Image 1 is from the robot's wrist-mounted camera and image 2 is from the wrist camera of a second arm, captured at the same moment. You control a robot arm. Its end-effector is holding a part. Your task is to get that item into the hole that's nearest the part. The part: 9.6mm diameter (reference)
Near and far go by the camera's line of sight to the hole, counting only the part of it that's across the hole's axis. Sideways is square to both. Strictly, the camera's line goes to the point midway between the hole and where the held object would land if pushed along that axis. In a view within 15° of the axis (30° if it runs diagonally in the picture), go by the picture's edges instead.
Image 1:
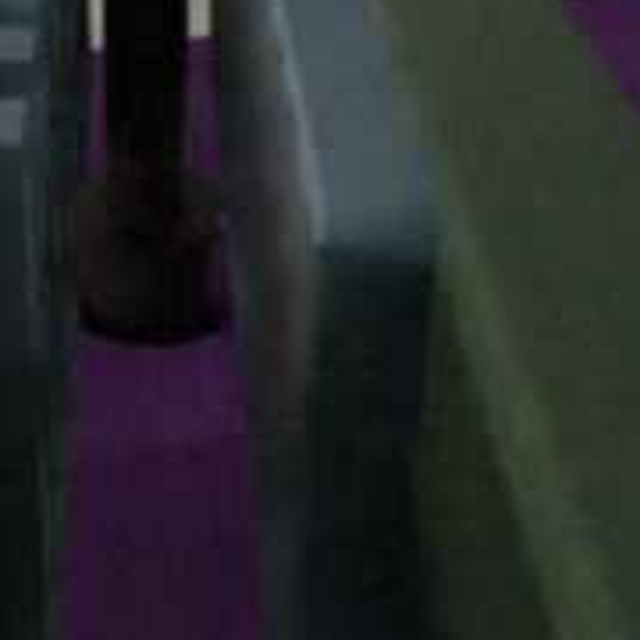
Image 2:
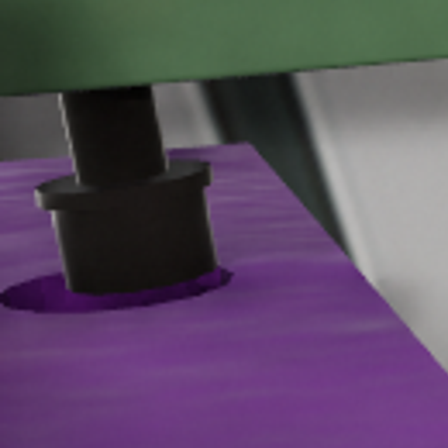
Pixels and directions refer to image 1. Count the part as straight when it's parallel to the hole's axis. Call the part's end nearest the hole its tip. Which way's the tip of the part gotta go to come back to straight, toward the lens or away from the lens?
Away

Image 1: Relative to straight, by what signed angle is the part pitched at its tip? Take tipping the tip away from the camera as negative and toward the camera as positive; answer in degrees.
+4°

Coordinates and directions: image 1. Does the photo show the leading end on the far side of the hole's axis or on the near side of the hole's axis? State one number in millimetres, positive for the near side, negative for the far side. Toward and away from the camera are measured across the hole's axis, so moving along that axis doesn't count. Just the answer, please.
2

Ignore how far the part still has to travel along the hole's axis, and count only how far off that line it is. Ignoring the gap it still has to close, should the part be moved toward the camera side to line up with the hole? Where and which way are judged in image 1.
No
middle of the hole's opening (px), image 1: (148, 273)
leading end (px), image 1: (147, 284)
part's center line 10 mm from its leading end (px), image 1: (146, 149)
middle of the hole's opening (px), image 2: (117, 286)
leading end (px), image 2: (144, 276)
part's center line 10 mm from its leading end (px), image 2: (109, 107)
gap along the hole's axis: 1 mm
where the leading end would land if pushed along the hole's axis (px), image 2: (145, 284)
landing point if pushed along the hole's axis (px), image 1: (147, 290)

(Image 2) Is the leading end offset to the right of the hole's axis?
yes

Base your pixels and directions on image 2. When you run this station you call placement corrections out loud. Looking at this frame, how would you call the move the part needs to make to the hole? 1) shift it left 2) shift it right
1
